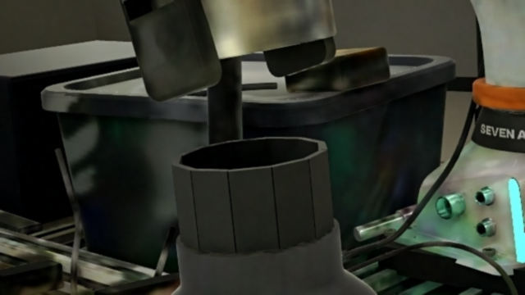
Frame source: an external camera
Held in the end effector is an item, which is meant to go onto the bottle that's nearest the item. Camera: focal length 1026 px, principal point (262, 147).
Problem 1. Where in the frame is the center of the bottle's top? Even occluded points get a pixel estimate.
(249, 152)
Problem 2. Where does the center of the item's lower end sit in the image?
(246, 51)
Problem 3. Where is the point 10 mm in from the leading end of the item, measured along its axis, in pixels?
(239, 15)
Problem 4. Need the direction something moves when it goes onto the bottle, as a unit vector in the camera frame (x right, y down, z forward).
[0.09, 0.98, 0.18]
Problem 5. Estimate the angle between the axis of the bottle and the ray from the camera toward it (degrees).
79°
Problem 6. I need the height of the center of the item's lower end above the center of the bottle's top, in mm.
28 mm
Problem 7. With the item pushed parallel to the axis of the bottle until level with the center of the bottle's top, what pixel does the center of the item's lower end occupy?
(255, 153)
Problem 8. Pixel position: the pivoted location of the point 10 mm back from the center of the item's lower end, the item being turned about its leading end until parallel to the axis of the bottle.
(242, 14)
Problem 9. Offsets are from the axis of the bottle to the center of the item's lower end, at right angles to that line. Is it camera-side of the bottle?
Yes.
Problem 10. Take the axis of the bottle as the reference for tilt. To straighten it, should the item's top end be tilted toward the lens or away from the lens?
Toward the lens, 4 degrees.
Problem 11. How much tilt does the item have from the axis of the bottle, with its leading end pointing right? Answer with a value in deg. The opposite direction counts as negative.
5
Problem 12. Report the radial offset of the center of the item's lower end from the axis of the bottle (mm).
3 mm
